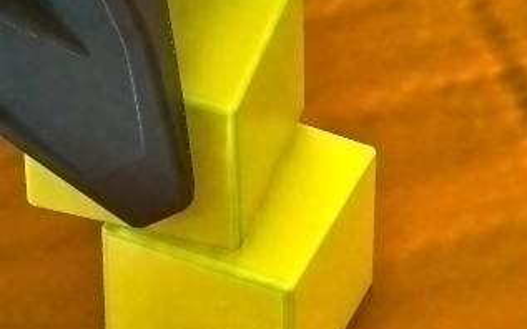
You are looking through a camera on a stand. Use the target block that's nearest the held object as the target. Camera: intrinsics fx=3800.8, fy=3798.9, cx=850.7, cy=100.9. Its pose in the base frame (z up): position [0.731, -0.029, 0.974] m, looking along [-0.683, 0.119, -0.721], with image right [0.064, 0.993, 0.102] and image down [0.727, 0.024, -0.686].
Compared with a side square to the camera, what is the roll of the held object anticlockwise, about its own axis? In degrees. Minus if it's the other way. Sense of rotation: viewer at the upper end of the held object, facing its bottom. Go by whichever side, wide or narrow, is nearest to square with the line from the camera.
-21.3
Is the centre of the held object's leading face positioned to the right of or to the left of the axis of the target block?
left
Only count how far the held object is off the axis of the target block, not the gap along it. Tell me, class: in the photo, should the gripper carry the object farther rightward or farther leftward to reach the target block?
It should carry it farther rightward.
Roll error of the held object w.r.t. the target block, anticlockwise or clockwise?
anticlockwise
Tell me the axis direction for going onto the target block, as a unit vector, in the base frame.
[0.00, 0.00, -1.00]
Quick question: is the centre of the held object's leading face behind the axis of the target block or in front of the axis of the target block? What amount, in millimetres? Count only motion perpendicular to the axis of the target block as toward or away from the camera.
5.2 mm behind
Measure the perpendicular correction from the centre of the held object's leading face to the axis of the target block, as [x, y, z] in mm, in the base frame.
[4.5, 10.1, 0.0]
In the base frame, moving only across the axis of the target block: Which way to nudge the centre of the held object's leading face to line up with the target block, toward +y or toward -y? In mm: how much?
10.1 mm +y
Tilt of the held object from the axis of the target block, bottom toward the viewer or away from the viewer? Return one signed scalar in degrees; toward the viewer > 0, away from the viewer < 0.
-1.2
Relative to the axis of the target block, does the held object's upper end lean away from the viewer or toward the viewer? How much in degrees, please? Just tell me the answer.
1.2° toward
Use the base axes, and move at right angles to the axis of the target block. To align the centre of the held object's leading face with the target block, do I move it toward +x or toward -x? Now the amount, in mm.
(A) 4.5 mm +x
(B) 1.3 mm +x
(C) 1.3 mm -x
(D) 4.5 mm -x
A
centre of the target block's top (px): (240, 185)
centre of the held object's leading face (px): (168, 155)
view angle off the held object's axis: 41.4°
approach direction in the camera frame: [-0.10, 0.69, 0.72]
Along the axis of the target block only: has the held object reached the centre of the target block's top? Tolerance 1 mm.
yes
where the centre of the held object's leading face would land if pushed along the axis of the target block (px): (168, 160)
